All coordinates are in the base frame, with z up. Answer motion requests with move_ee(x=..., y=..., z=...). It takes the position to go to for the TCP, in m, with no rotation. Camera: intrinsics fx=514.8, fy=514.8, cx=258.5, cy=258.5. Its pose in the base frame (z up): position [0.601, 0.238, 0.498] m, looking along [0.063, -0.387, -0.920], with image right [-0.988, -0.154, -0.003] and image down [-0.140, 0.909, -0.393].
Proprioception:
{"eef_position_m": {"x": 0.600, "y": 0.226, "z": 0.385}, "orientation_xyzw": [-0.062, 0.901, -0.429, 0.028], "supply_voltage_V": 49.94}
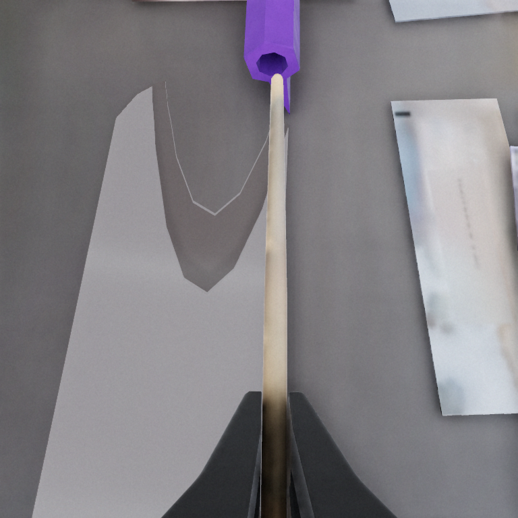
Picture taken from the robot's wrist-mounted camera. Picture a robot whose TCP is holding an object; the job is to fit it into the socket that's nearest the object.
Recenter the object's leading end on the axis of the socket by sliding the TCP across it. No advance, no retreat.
move_ee(x=0.601, y=0.226, z=0.383)
